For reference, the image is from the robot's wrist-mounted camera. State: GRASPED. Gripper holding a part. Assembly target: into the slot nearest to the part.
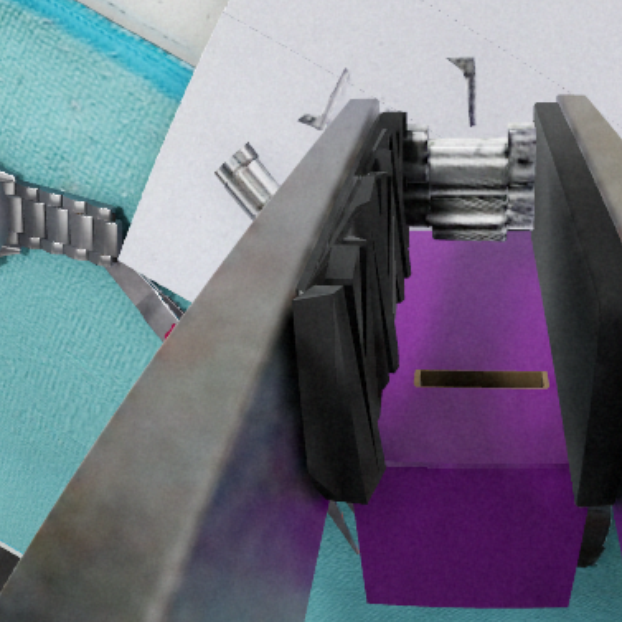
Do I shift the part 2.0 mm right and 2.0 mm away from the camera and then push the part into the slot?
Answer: No. Swing the part's tail end 6° away from the camera, pivoting on its leading end. Then make that move, and guide it straight in.
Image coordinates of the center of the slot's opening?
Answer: (481, 379)
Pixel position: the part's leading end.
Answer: (469, 238)
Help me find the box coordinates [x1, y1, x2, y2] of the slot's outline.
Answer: [418, 370, 544, 387]
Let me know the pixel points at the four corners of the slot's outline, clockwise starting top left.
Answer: (420, 370), (541, 371), (544, 387), (418, 386)
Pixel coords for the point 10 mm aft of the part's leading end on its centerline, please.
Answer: (468, 168)
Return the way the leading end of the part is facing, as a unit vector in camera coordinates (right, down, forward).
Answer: [0.03, 0.88, 0.48]
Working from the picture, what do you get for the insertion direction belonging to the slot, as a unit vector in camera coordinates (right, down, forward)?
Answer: [0.01, 0.92, 0.39]
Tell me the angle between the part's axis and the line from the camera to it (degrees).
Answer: 61
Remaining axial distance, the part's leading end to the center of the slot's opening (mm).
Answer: 24.0 mm
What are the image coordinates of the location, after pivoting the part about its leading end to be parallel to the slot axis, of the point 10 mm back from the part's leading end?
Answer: (470, 166)
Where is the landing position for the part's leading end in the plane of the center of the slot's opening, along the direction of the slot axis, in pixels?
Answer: (467, 386)
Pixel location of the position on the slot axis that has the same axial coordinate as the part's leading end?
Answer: (484, 233)
